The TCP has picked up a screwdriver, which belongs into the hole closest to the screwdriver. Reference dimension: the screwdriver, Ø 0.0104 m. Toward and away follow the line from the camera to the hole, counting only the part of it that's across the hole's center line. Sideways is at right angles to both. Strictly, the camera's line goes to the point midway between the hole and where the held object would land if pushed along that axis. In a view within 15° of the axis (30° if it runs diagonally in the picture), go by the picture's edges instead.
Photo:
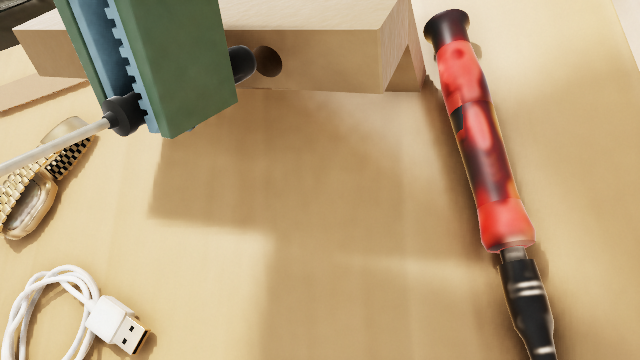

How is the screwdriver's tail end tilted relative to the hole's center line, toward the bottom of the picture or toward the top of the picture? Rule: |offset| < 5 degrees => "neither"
up
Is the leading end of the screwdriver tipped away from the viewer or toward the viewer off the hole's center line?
toward
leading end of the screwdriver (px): [246, 59]
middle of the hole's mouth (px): [266, 61]
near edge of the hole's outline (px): [276, 52]
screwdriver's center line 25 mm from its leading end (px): [187, 86]
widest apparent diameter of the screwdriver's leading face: 32 px
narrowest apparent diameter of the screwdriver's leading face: 22 px
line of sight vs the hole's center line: 38 degrees
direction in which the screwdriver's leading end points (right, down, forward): [0.51, -0.48, 0.71]
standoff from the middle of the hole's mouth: 7.3 mm
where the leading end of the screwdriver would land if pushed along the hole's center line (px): [257, 49]
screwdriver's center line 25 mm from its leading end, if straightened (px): [203, 100]
